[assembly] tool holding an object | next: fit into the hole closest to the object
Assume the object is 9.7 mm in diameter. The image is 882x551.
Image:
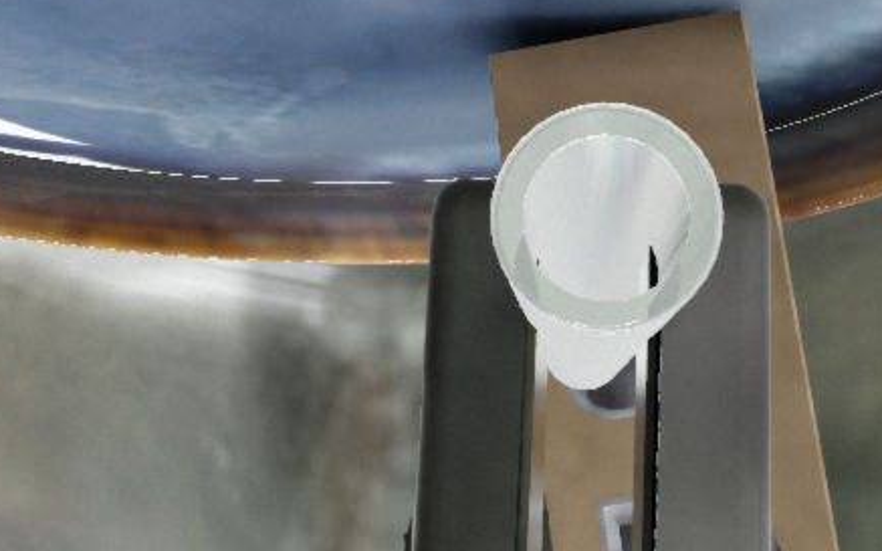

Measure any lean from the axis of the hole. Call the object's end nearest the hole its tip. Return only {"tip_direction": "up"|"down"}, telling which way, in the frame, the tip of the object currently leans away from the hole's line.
{"tip_direction": "up"}
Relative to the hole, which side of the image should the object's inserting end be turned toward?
Right
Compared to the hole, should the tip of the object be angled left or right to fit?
Right.
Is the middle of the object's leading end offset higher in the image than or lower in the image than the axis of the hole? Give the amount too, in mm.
higher, 0.2 mm
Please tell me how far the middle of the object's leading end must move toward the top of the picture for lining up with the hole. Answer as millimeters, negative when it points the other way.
-0.2
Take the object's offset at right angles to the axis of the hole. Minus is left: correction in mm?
2.9 mm
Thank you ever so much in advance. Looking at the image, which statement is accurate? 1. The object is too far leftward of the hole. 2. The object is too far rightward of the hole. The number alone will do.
1
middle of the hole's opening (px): [616, 364]
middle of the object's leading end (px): [584, 348]
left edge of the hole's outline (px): [569, 366]
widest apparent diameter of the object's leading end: 82 px
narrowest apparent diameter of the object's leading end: 80 px
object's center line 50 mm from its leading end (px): [587, 330]
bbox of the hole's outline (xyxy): [569, 318, 662, 410]
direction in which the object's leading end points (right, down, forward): [0.07, 0.12, 0.99]
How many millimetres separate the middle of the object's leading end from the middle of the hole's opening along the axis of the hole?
Hard to tell when looking along the axis: roughly 0 to 13 mm. A side view would help.
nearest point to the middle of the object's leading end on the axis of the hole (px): [607, 349]
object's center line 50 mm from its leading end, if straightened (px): [516, 237]
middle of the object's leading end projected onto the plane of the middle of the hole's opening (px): [592, 363]
